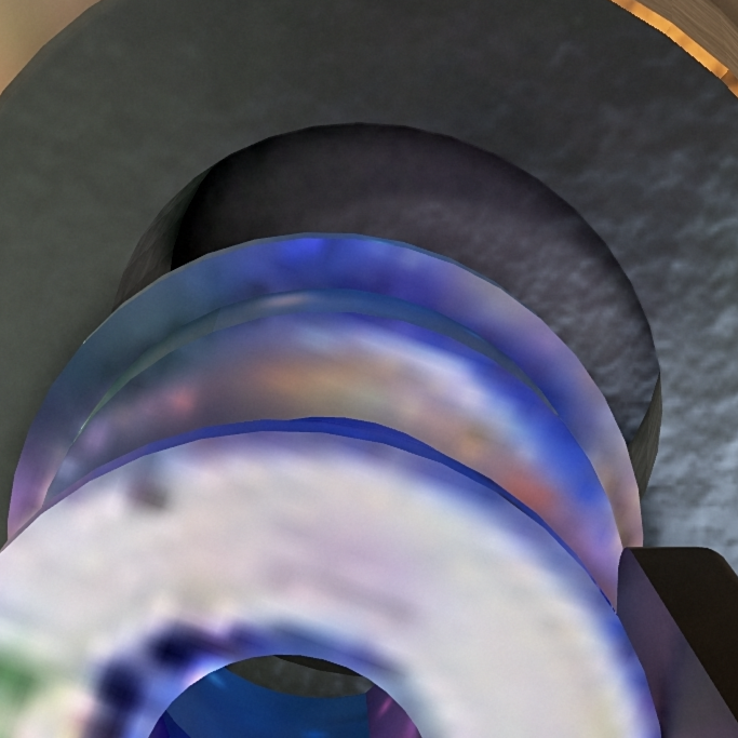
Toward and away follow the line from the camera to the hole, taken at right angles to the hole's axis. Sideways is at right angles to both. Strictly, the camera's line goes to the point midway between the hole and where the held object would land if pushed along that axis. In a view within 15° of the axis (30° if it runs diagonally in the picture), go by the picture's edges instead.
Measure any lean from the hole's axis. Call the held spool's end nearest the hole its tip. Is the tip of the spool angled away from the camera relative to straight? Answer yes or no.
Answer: yes

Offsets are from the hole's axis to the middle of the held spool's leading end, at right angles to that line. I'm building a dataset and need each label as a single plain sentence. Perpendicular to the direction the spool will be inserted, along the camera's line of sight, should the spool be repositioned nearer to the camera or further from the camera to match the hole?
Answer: It should be repositioned nearer to the camera.

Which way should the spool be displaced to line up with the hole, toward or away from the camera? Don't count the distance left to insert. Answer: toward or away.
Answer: toward

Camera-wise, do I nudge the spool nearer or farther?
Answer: nearer

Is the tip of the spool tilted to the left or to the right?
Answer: The tip is tilted to the left.

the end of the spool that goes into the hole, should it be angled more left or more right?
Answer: right

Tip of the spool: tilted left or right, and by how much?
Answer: Left by 7°
